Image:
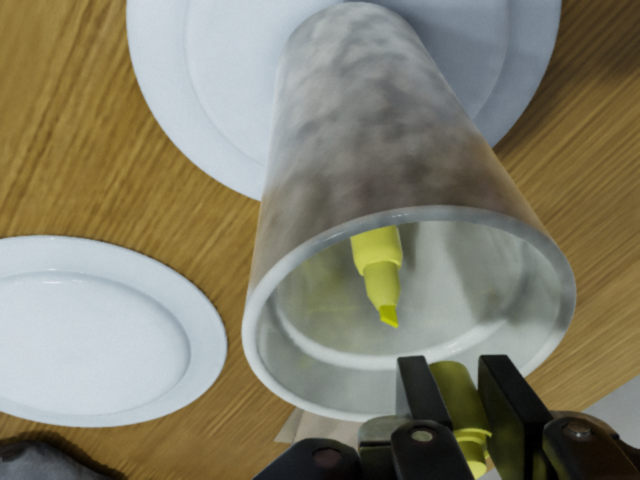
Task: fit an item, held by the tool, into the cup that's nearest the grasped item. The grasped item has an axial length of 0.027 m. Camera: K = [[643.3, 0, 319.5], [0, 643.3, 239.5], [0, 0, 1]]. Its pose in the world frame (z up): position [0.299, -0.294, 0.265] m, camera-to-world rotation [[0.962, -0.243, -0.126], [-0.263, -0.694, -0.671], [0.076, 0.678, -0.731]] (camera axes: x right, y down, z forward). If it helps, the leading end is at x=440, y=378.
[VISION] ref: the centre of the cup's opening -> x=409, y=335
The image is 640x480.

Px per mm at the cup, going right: 3.7
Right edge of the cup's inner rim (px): x=563, y=301
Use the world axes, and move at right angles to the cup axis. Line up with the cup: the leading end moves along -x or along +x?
-x
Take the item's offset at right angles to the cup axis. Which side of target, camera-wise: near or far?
Far.
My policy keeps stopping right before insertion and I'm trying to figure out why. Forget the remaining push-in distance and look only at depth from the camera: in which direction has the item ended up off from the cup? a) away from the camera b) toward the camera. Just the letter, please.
a
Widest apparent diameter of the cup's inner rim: 309 px
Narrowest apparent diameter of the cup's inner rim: 190 px
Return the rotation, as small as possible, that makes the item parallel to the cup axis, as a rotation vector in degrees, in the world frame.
[1, -1, 0]
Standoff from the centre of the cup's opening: 9.7 mm
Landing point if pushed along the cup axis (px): x=433, y=349
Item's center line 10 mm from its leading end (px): x=449, y=410
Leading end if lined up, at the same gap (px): x=415, y=364
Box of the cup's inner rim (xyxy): [255, 221, 561, 418]
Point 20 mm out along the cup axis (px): x=423, y=398
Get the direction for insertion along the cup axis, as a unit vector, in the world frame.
[0.00, 0.00, -1.00]
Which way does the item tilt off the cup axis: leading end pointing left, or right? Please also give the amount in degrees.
1 degree left
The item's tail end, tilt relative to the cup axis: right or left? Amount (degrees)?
1 degree right
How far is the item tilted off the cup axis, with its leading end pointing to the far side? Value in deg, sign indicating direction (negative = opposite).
1
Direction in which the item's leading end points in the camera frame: [-0.09, -0.66, 0.75]
